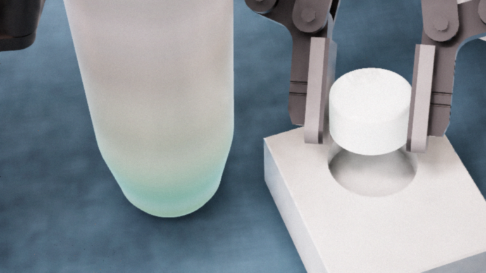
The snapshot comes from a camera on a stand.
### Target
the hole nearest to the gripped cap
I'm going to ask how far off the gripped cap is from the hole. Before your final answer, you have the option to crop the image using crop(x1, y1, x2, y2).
crop(286, 60, 486, 260)
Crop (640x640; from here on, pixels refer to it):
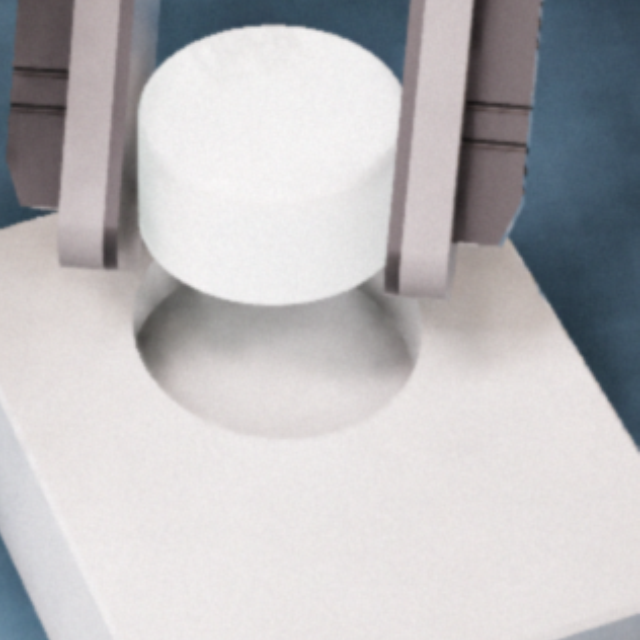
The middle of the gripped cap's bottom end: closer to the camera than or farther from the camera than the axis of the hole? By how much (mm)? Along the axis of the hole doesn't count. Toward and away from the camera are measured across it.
farther, 5.9 mm
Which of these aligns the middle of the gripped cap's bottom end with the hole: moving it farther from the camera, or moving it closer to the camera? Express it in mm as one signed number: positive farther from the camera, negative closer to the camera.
-5.9
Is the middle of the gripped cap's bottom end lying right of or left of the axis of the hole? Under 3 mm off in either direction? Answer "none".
none
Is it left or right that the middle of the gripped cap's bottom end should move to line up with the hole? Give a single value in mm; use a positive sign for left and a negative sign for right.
-1.8
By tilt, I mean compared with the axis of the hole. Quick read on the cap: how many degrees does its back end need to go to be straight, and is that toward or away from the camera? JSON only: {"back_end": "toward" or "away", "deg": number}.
{"back_end": "toward", "deg": 8}
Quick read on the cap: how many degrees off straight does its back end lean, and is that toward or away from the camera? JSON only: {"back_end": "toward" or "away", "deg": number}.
{"back_end": "away", "deg": 8}
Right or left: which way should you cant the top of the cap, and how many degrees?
Right, 4 degrees
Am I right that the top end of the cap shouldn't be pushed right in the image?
No
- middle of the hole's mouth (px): [277, 322]
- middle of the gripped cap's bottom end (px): [272, 215]
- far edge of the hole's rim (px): [287, 211]
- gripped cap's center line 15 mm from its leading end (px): [272, 114]
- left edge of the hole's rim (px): [132, 307]
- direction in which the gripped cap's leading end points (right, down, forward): [0.07, 0.74, 0.67]
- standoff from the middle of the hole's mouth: 12.2 mm
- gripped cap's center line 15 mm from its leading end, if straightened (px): [280, 129]
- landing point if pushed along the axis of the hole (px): [265, 281]
